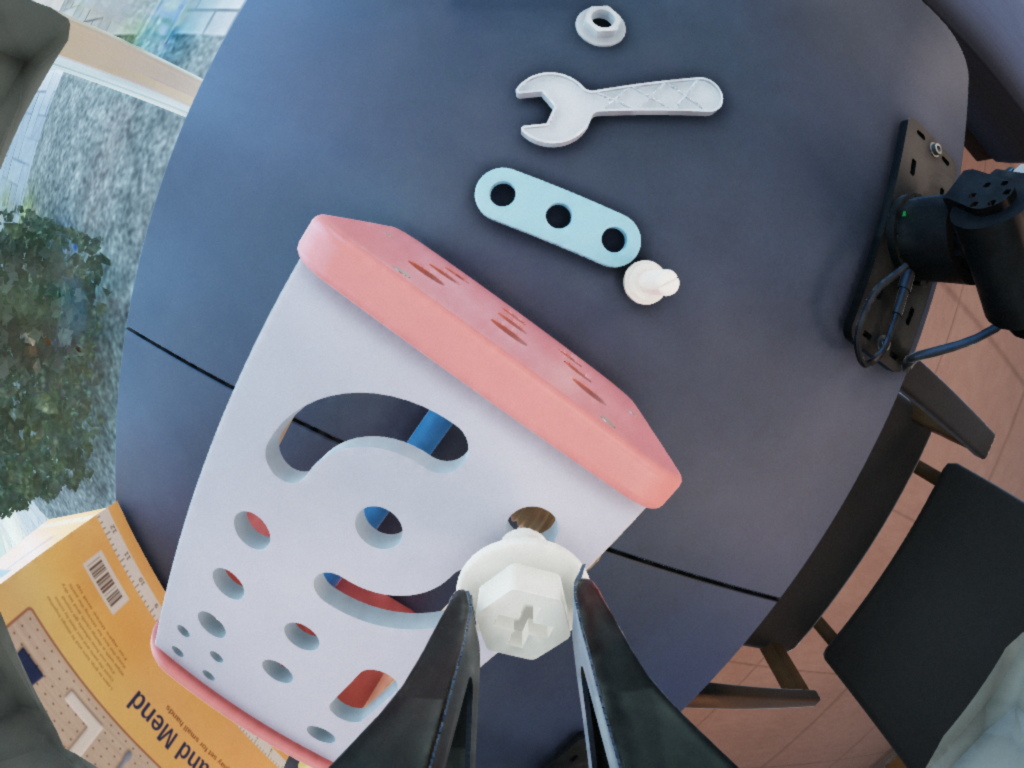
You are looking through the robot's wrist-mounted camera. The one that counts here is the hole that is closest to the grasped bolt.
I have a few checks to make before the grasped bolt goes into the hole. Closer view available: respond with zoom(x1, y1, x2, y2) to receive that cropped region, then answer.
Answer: zoom(430, 510, 630, 710)
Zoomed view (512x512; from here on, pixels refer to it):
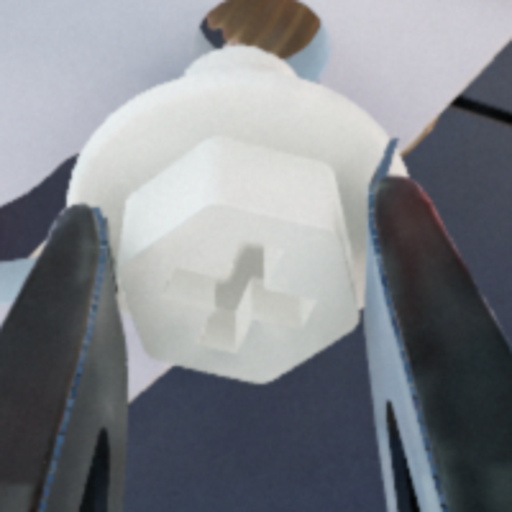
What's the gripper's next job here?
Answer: Tilt the grasped bolt's rear end 3.2 degrees further from the camera, pivoting on its leading end. Move the grasped bolt 2.8 mm to the right and 4.5 mm nearer to the camera. Then guide it straight in.
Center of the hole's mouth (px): (261, 49)
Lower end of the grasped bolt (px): (236, 89)
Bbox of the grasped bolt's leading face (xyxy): [180, 41, 292, 135]
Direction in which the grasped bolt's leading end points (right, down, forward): [0.02, -0.17, 0.99]
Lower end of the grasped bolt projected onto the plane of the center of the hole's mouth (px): (236, 82)
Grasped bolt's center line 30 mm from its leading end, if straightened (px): (231, 260)
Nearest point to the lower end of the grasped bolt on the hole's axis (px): (261, 56)
